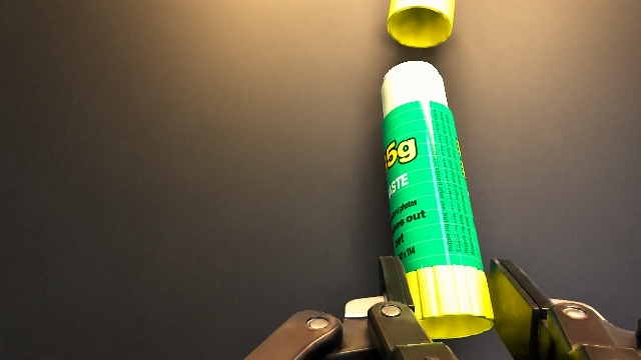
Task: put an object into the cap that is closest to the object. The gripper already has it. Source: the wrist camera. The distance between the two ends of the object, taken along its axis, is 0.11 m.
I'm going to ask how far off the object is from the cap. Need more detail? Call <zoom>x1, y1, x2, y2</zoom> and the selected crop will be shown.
<zoom>250, 0, 580, 330</zoom>
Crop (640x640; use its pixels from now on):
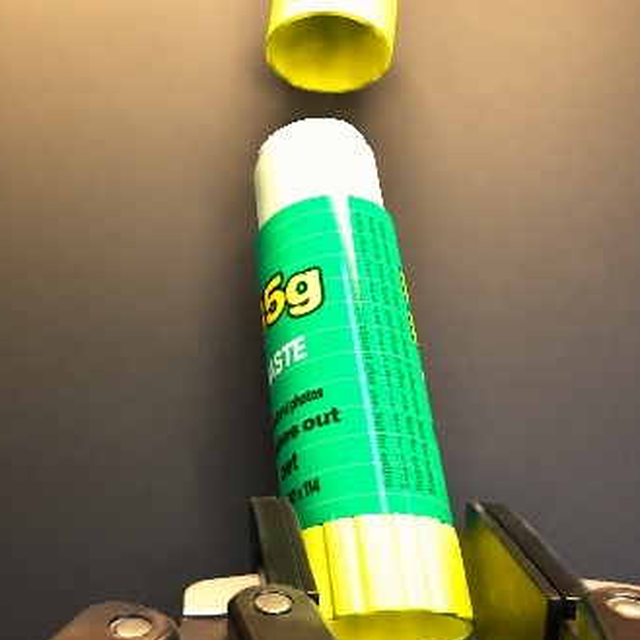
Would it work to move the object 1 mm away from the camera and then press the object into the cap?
No. Swing the object's back end 12 degrees left and 10 degrees away from the camera, pivoting on its leading end. Then make that move, and slide it straight in.
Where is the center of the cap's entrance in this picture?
(327, 54)
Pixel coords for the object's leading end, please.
(311, 155)
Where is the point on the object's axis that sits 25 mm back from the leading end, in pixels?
(324, 241)
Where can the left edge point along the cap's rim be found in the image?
(269, 49)
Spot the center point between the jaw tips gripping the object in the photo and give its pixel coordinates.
(372, 552)
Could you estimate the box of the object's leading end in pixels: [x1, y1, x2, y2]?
[257, 116, 365, 191]
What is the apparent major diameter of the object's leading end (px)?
110
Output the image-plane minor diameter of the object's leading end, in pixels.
73
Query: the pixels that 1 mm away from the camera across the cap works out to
2.7
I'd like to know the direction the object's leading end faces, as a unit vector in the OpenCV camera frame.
[-0.01, -0.85, 0.53]
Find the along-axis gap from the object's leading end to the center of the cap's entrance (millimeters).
29
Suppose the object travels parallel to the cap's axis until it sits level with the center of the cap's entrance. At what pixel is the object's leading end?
(326, 52)
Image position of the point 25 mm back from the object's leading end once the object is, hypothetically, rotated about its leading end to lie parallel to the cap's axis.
(297, 251)
